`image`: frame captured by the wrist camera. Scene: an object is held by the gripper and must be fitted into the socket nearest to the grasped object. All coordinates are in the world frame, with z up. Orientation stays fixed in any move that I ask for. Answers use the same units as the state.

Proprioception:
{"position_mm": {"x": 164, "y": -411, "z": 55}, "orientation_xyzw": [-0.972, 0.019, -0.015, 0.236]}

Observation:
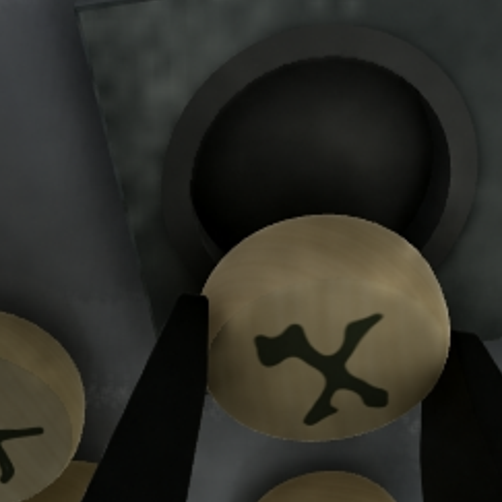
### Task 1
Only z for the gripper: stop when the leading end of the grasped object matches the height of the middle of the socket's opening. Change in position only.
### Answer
{"x": 0, "y": 0, "z": -5}

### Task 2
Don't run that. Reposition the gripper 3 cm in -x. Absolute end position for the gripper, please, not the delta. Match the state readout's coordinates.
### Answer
{"x": 134, "y": -411, "z": 55}
